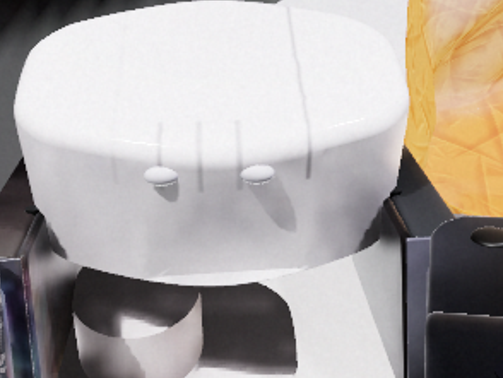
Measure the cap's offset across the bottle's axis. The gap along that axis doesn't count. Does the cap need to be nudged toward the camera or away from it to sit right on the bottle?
Toward it

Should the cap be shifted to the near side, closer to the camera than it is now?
Yes

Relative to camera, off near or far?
Far

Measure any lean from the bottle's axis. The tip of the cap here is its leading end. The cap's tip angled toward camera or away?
away

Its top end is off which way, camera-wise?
Toward the camera.

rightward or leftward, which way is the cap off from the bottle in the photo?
rightward
